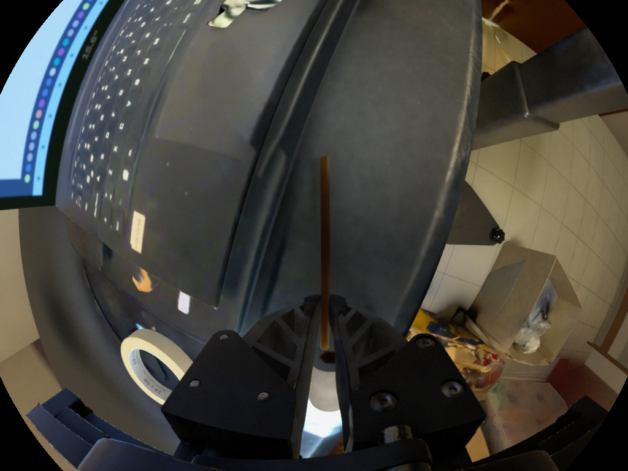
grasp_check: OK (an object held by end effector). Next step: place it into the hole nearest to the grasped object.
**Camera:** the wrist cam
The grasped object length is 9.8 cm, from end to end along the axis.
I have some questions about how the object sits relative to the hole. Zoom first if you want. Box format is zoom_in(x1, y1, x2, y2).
zoom_in(270, 280, 370, 380)
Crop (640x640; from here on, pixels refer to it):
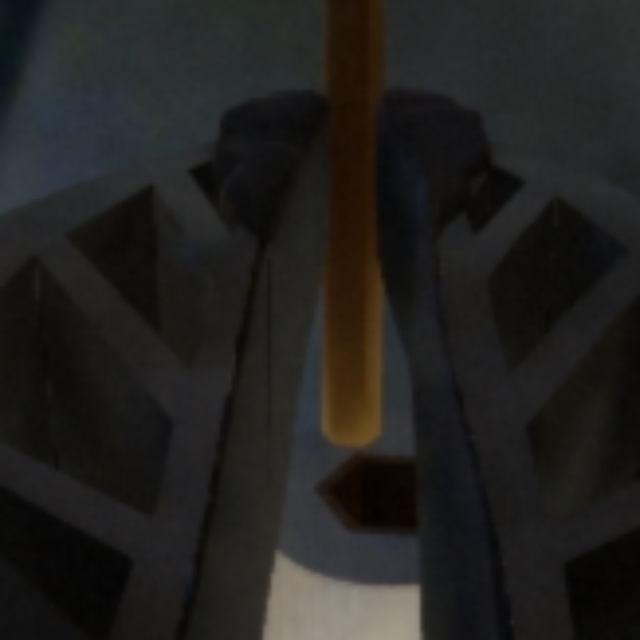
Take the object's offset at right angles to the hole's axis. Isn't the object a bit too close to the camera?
Yes
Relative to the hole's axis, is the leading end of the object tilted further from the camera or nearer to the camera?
nearer
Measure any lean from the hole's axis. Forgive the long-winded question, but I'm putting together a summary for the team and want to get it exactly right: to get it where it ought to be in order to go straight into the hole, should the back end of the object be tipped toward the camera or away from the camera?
Toward
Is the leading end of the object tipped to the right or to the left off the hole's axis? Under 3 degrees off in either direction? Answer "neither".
neither
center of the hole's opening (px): [390, 493]
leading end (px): [351, 433]
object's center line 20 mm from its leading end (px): [353, 216]
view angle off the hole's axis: 50 degrees
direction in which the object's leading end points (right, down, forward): [0.01, 1.00, 0.05]
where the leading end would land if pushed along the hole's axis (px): [350, 505]
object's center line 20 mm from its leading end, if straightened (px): [352, 230]
